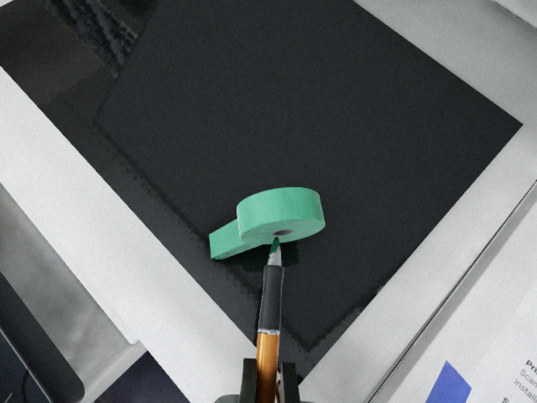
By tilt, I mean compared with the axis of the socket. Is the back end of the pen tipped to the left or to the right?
left
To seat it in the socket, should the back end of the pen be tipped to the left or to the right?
right
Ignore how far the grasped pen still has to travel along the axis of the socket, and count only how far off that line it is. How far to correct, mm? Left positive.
-4.1 mm
